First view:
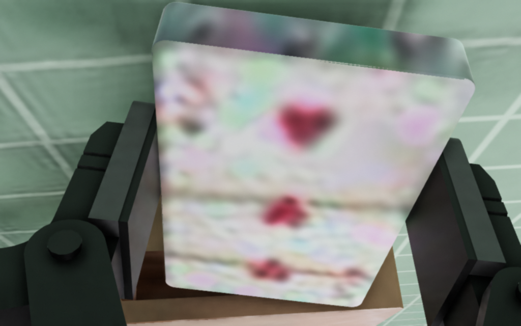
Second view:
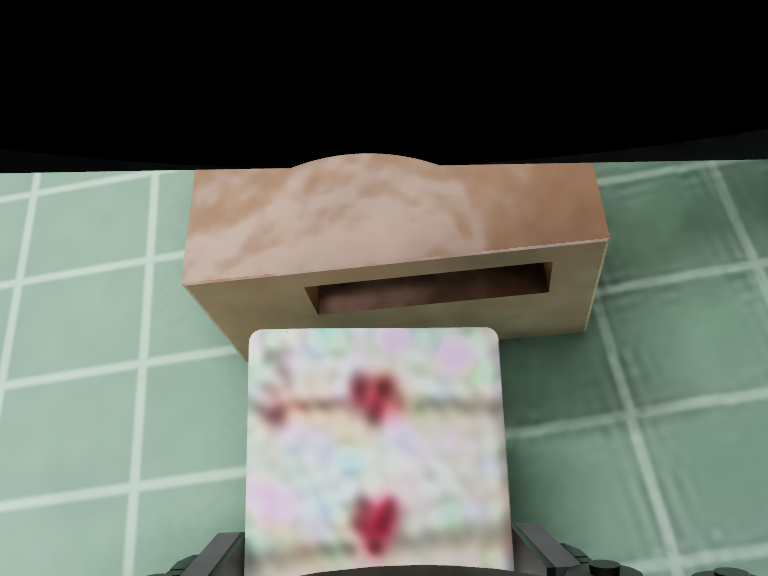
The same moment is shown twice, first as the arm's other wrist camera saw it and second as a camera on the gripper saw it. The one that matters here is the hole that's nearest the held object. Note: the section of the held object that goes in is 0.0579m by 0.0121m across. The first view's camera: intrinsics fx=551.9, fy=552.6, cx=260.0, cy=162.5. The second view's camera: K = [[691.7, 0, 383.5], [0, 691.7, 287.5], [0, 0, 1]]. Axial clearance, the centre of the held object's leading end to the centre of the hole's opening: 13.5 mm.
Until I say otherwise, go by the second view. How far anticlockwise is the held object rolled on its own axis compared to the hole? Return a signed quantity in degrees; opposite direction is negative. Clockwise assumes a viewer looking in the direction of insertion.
-9
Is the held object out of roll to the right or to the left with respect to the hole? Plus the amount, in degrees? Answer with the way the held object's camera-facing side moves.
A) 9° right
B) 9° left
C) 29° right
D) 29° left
A
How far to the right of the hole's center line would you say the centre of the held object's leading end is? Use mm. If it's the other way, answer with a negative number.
-14.4
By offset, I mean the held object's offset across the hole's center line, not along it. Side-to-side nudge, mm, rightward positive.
14.4 mm
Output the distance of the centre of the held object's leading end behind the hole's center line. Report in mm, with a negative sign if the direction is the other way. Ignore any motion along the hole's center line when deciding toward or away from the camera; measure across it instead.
-5.4
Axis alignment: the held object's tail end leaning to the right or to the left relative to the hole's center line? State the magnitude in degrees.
1° left
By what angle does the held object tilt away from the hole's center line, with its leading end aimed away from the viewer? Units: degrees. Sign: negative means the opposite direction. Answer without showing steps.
-15
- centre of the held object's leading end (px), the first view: [265, 280]
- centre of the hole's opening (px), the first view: [218, 271]
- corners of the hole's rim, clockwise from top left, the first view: [122, 252], [308, 244], [313, 291], [121, 301]
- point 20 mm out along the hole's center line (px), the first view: [218, 254]
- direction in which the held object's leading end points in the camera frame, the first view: [-0.11, 0.65, 0.75]
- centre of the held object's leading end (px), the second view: [372, 331]
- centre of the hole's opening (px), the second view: [428, 289]
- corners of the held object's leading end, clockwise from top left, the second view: [250, 329], [494, 324], [485, 333], [258, 338]
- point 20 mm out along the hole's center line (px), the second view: [434, 362]
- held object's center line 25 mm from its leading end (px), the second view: [375, 437]
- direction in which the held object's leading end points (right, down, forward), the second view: [-0.03, -0.97, 0.24]
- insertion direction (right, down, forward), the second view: [-0.04, -0.87, 0.49]
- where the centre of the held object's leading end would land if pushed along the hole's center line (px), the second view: [371, 282]
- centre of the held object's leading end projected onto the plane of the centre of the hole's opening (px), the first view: [261, 290]
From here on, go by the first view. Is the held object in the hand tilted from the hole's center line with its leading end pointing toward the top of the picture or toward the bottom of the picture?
down
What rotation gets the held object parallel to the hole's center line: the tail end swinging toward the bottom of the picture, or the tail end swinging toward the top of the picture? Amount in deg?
15° down
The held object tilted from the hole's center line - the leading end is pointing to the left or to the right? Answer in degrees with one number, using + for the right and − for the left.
-2
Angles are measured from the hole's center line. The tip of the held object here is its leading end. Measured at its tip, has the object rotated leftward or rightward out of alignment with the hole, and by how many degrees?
Leftward, 2°
